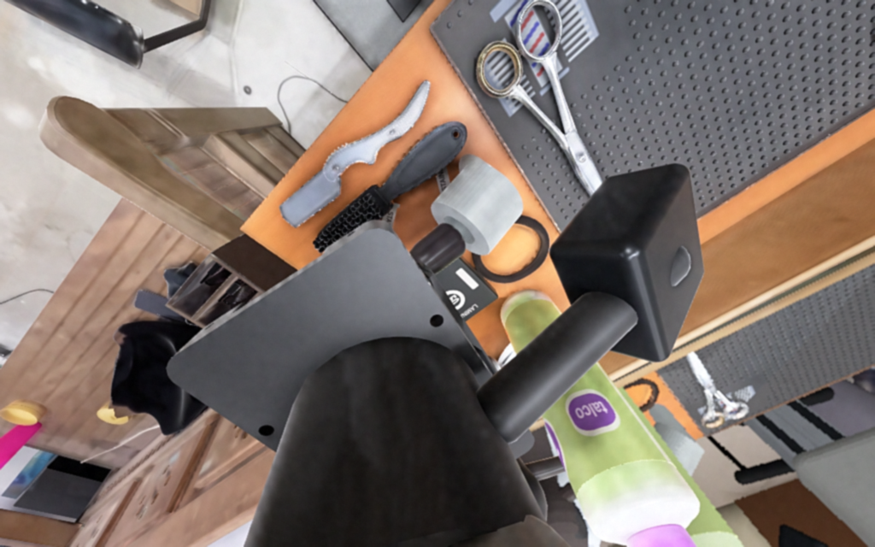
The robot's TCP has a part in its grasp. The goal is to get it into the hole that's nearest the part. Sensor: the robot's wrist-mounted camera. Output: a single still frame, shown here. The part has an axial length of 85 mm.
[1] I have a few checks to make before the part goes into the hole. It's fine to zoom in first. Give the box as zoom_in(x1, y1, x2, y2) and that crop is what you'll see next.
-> zoom_in(390, 190, 490, 290)
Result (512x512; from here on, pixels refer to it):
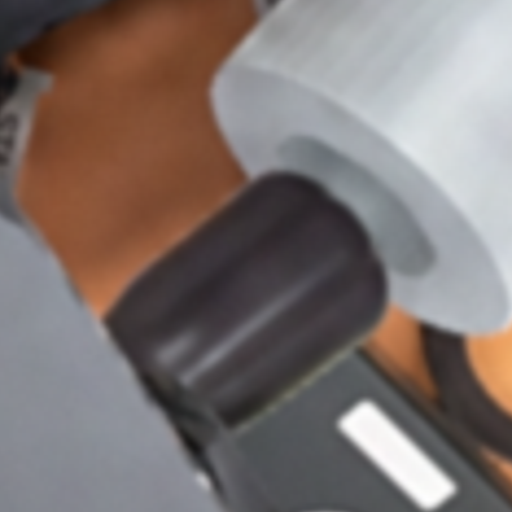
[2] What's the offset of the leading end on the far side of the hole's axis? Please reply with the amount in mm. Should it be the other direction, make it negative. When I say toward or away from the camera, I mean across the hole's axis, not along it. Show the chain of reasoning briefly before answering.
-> Leading end at (346, 230), hole at (356, 208)
Gap along the axis ≈ 3.3 mm
Pushed straight in, it lands at (362, 211)
Its miss has a component of 1.1 px closer to the camera
Scale that way ≈ 2.62 px/mm
Offset = 1.1 / 2.62 = 0.4 mm
So: -0.4
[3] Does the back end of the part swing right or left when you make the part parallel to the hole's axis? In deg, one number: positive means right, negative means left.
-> 11
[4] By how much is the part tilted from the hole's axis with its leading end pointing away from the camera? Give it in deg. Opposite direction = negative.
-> 2
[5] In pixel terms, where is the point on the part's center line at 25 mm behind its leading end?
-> (196, 346)
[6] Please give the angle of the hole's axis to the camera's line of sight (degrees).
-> 71°
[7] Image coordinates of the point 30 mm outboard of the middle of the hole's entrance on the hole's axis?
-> (207, 380)
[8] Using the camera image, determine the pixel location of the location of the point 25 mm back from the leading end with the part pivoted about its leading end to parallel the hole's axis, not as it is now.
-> (221, 374)
